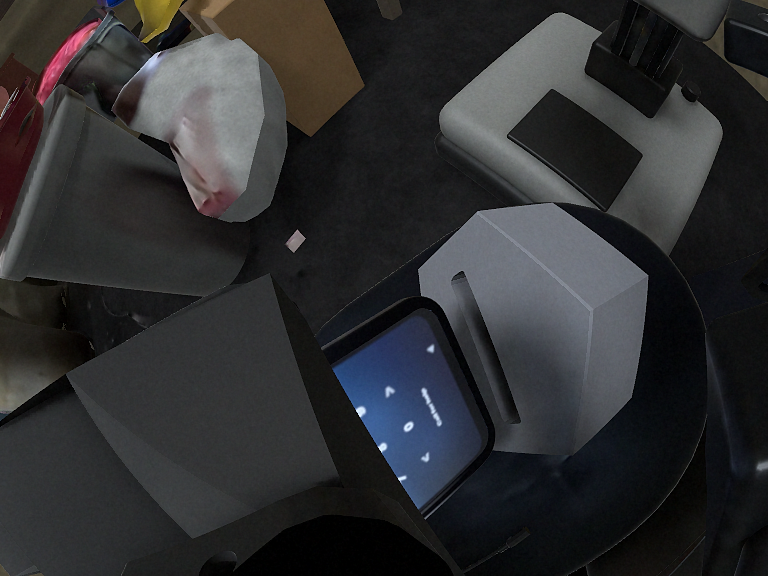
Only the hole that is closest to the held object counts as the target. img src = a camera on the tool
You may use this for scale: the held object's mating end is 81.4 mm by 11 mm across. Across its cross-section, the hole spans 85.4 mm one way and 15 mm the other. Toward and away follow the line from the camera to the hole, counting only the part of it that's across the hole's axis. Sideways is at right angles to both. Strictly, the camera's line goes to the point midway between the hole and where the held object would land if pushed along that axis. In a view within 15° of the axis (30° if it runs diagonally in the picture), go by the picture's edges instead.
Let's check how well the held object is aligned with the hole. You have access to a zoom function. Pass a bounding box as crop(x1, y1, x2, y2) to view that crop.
crop(290, 190, 660, 560)
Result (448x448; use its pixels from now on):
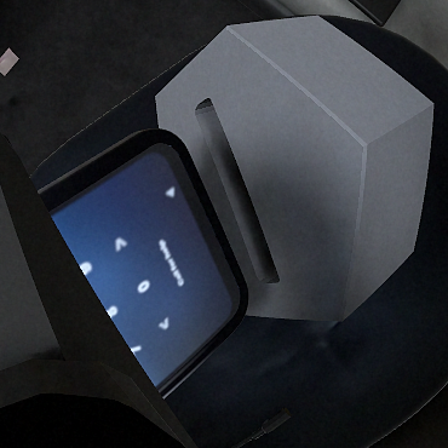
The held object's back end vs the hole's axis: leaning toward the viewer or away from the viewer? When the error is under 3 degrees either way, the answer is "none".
none
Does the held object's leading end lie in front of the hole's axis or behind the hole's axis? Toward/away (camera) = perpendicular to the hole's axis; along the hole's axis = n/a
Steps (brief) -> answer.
Leading end at (212, 220), hole at (237, 193)
Gap along the axis ≈ 29.8 mm
Pushed straight in, it lands at (271, 192)
Its miss has a component of 31.7 px toward the viewer
Scale that way ≈ 1.53 px/mm
Offset = 31.7 / 1.53 = 20.7 mm
Answer: In front
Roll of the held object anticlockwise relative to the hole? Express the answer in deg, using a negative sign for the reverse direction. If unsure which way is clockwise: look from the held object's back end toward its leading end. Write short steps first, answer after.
Across its leading end, its midline runs from (173, 135) to (243, 291)
Matched to the hole, that would run from (160, 140) to (259, 292)
So it's rolled about 15° clockwise
Answer: -15
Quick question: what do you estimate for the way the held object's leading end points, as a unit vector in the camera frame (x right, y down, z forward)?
[0.76, -0.43, 0.49]
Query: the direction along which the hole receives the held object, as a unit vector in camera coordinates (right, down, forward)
[0.89, -0.23, 0.40]
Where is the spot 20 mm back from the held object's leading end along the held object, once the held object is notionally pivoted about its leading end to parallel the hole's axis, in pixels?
(164, 241)
